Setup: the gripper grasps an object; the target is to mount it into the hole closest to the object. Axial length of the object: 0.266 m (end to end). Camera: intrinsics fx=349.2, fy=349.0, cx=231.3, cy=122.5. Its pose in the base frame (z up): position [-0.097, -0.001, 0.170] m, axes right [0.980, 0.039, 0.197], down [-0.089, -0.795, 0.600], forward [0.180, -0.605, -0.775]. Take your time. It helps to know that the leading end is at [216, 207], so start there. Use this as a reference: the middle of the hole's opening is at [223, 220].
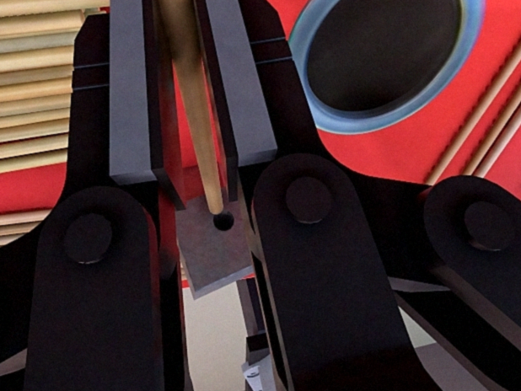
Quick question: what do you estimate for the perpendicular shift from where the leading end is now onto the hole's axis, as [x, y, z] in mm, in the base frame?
[2.9, -2.1, 5.4]
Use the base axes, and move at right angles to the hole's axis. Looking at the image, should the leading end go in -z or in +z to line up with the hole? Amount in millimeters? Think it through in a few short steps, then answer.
Move right ≈ 4.9 mm, along [0.92, -0.14, 0.37]
Move away from the camera ≈ -4.2 mm, along [0.39, 0.33, -0.86]
z: 4.9 × 0.37 + -4.2 × -0.86 = 5.4 mm
Answer: +z, 5.4 mm
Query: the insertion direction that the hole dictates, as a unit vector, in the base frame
[0.00, -0.93, -0.36]
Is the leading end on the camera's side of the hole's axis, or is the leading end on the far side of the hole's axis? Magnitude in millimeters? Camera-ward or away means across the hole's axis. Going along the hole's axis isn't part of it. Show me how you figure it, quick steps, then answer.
Leading end at [216, 207], hole at [223, 220]
Gap along the axis ≈ 2.1 mm
Pushed straight in, it lands at [215, 209]
Its miss has a component of 8.7 px away from the camera
Scale that way ≈ 2.08 px/mm
Offset = 8.7 / 2.08 = 4.2 mm
Answer: Far side, 4.2 mm
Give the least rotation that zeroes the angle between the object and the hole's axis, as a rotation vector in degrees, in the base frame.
[2, 3, -7]
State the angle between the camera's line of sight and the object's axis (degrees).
19 deg
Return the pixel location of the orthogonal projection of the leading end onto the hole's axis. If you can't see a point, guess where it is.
[224, 218]
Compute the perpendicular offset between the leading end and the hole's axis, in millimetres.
6.5 mm
